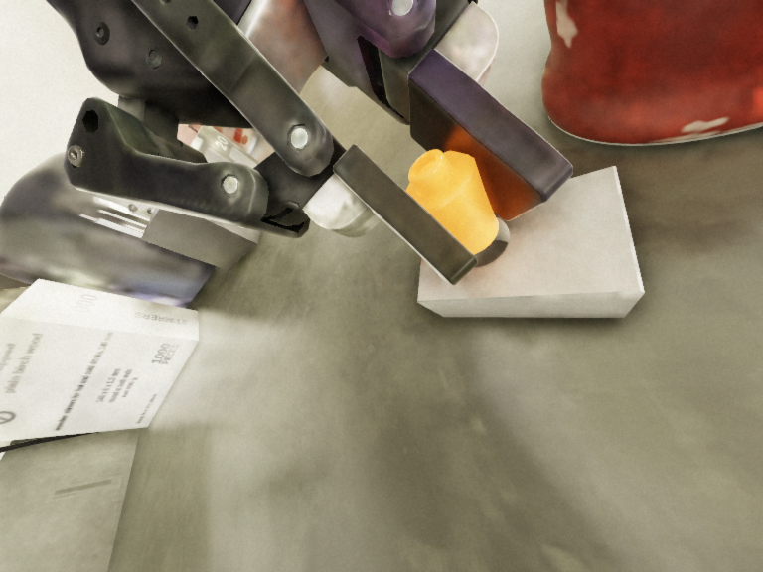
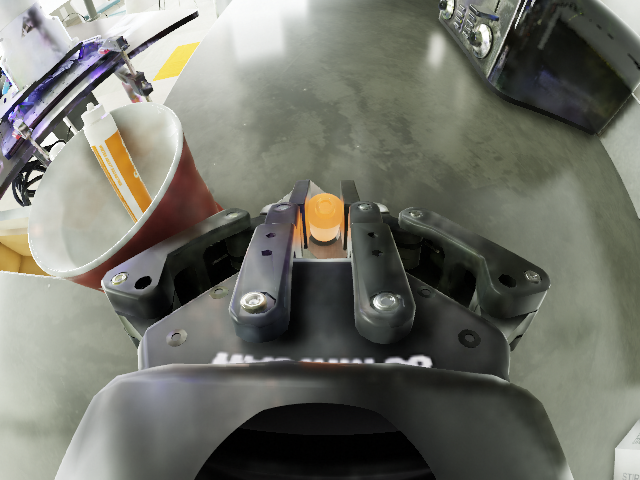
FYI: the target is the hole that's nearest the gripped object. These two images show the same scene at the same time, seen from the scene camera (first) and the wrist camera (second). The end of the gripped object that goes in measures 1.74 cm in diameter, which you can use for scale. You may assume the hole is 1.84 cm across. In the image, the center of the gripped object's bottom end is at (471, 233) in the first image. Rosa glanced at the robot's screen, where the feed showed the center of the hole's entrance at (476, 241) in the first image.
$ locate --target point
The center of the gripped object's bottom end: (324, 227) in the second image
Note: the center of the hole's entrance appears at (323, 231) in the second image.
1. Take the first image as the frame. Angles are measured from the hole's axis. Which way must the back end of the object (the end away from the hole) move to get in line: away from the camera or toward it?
Toward it

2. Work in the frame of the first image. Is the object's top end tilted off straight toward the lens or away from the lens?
Away from the lens, 5.7 degrees.

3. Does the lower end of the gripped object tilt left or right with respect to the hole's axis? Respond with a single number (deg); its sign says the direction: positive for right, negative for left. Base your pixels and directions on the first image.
1.2
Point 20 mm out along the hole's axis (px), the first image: (453, 204)
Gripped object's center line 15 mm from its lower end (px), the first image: (449, 202)
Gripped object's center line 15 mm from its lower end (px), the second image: (324, 216)
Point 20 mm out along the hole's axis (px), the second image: (324, 213)
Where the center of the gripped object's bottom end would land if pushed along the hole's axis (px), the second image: (323, 231)
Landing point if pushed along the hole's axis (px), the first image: (475, 241)

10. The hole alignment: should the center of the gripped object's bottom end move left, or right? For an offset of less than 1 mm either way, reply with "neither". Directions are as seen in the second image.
neither
